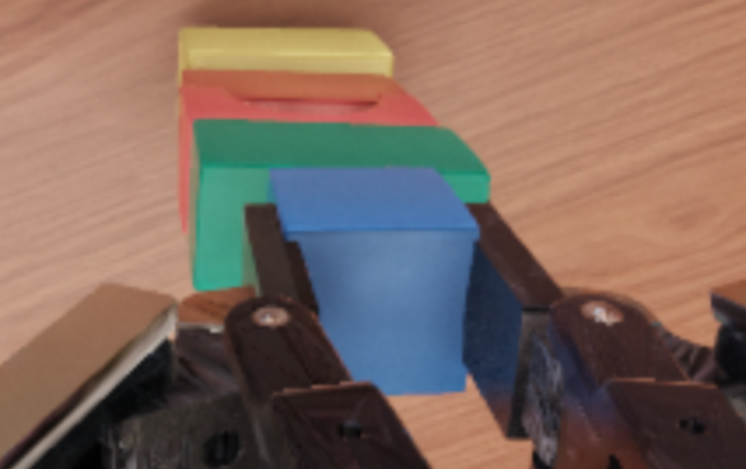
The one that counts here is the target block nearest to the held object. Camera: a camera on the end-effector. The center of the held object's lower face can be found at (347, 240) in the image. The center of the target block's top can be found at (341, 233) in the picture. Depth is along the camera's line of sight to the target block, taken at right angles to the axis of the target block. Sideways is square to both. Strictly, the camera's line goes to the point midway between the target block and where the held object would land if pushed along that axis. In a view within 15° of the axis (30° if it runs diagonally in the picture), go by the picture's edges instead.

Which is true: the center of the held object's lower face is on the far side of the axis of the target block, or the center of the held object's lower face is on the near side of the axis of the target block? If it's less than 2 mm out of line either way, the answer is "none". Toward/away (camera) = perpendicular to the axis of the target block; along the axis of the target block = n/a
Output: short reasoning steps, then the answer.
Leading end at (347, 240), target block at (341, 233)
Gap along the axis ≈ 19.0 mm
Pushed straight on, it lands at (328, 200)
Its miss has a component of 36.0 px to the near side
Scale that way ≈ 4.48 px/mm
Offset = 36.0 / 4.48 = 8.0 mm
Answer: near side
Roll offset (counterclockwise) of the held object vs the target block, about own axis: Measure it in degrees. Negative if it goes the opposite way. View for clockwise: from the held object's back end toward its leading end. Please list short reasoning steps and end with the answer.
Across its leading end, its midline runs from (265, 241) to (429, 239)
Matched to the target block, that would run from (265, 237) to (429, 243)
So it's rolled about 3° counterclockwise
Answer: +3
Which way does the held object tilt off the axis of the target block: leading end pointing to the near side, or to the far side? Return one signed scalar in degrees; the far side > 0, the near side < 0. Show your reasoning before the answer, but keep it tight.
Leading end at (347, 240)
20 mm back along its center line: (369, 290)
If it were straight, that would be at (373, 292)
The difference has a component of 4.0 px to the near side
At about 5.37 px/mm, that's 4.0 / 5.37 = 0.7 mm
Its back end leans asin(0.7 / 20) = 2° that way, so its leading end points to the far side
Answer: +2
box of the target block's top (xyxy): [191, 162, 494, 299]
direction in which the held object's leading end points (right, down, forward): [-0.03, -0.29, 0.96]
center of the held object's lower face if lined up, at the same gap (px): (362, 276)
